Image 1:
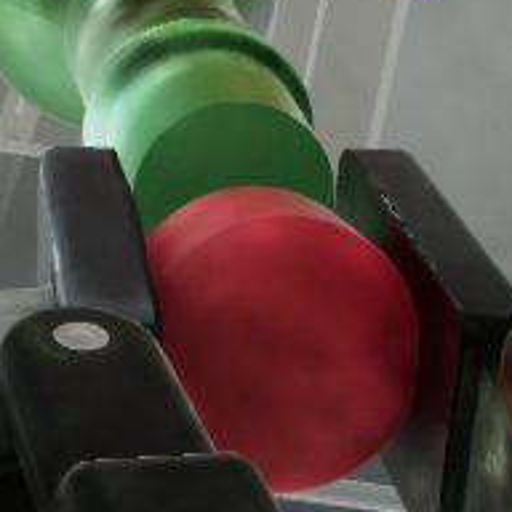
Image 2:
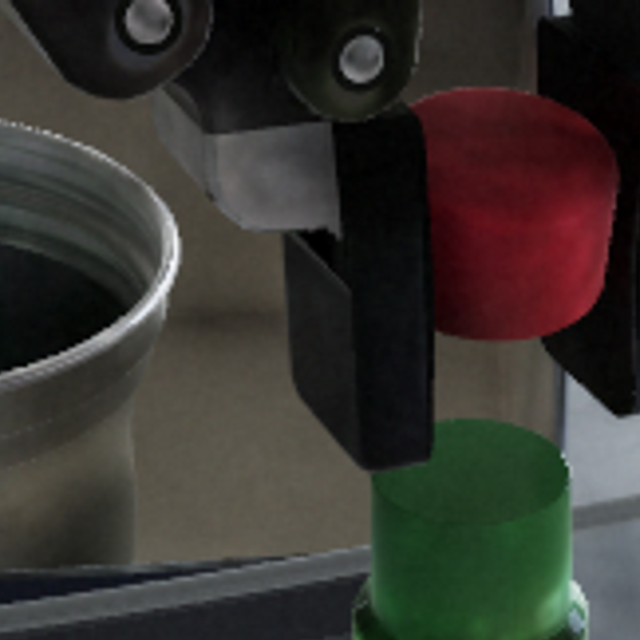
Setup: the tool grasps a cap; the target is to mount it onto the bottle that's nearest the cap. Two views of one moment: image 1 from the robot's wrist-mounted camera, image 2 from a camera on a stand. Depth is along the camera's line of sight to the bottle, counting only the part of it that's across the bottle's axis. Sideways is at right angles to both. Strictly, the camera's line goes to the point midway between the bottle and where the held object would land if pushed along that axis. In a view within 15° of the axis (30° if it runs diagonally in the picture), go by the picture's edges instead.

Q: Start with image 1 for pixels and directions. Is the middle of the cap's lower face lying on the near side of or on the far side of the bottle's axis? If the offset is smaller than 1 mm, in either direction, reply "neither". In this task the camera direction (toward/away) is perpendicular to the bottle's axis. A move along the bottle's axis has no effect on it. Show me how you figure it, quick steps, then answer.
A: Image 1: leading end at (248, 314), bottle at (232, 199)
Image 2: leading end at (486, 267), bottle at (470, 469)
Let g be the gap along the axis, d the offset away from image 1's camera, and s the offset to the right in image 1
s ≈ -3.5 mm
In image 1 it looks 9.9 mm out along the axis: 0.42 g + 0.91 d + 0.02 s = 9.9
In image 2 it looks 20.4 mm out along the axis: 0.84 g + 0.33 d - 0.43 s = 20.4
Solving: g = 22.2 mm, d = 0.7 mm
Answer: neither

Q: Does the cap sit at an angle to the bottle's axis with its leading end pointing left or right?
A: Left

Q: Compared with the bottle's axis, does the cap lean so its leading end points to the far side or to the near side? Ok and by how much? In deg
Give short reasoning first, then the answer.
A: If it were straight, the cap would be seen about 28° from end-on
It's seen about 20° from end-on
Its rear end leans 28 - 20 = 8° to the near side, so its leading end points to the far side
Answer: Far side, 8 deg

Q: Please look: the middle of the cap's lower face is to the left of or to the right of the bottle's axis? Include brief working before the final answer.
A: Leading end at (248, 314), bottle at (232, 199)
Gap along the axis ≈ 22.2 mm
Pushed straight on, it lands at (204, 219)
Its miss has a component of 34.4 px left
Scale that way ≈ 9.76 px/mm
Offset = 34.4 / 9.76 = 3.5 mm
Answer: Left
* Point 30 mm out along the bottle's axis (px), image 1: (301, 331)
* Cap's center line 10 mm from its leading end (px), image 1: (275, 347)
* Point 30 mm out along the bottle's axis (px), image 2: (471, 211)
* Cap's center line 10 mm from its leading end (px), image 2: (493, 185)
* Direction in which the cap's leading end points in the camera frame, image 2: [-0.16, 0.67, 0.72]
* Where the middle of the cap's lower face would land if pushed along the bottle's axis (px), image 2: (485, 453)

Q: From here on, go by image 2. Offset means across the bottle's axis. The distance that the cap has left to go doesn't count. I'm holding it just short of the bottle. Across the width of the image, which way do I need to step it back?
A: To the left.

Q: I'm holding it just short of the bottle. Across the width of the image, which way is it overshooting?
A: To the right.
